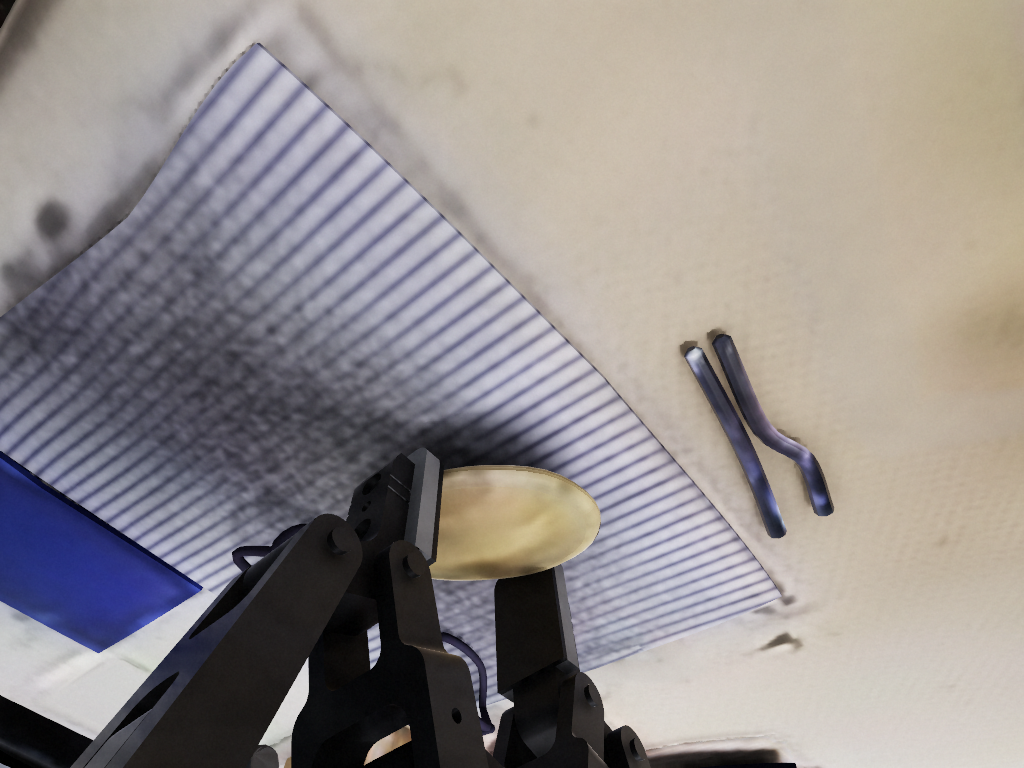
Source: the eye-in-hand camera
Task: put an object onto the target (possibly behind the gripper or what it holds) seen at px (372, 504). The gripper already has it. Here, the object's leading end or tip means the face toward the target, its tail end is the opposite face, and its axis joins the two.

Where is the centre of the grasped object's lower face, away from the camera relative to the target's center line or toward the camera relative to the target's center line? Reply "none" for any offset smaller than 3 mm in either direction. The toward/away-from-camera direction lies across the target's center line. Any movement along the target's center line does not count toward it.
toward
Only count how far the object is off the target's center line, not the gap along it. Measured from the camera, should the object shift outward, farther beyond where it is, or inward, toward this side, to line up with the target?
Outward
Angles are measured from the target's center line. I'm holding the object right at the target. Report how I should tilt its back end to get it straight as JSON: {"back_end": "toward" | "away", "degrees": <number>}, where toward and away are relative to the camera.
{"back_end": "toward", "degrees": 9}
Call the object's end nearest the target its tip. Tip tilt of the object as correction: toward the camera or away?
As correction, the tip should be tilted 9° away from the camera.
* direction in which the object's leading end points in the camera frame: [0.18, -0.66, 0.73]
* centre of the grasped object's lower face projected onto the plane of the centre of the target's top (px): (481, 493)
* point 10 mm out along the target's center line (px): (362, 528)
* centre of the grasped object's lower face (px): (477, 519)
